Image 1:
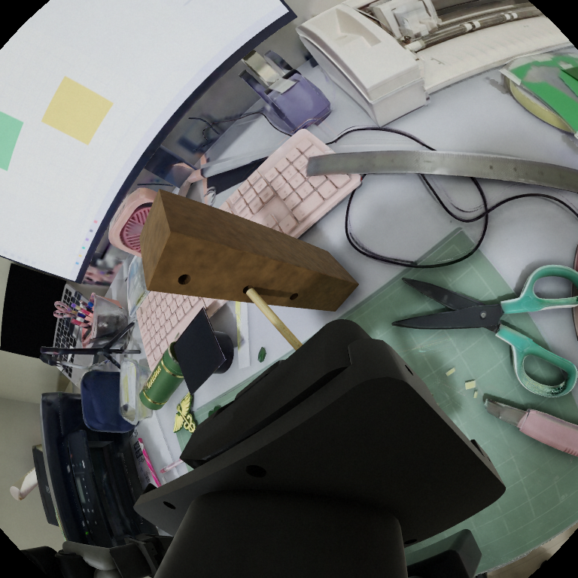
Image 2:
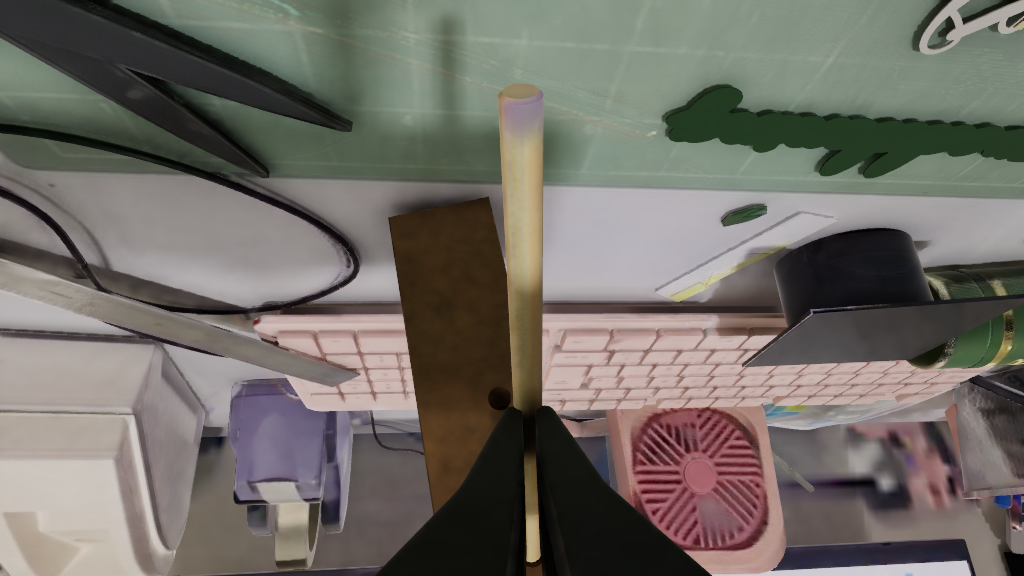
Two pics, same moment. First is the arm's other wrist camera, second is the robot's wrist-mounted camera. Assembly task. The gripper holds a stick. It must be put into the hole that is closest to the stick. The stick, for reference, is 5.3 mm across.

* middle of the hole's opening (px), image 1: [248, 289]
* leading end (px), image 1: [249, 290]
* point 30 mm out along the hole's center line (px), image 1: [270, 326]
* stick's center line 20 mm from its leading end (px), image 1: [270, 315]
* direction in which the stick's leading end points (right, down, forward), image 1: [-0.66, -0.73, 0.18]
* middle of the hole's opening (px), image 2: [532, 553]
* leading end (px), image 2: [531, 552]
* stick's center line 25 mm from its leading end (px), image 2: [530, 507]
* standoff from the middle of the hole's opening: 0.9 mm
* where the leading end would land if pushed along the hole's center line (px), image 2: [531, 552]
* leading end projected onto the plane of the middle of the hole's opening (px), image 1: [248, 289]
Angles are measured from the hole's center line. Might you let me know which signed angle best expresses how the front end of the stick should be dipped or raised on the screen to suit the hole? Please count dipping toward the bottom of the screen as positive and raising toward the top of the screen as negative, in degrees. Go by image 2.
-24°
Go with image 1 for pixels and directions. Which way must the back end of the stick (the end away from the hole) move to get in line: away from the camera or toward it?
Toward it
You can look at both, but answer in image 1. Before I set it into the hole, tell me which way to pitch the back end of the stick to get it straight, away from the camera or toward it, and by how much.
Toward the camera by 22°
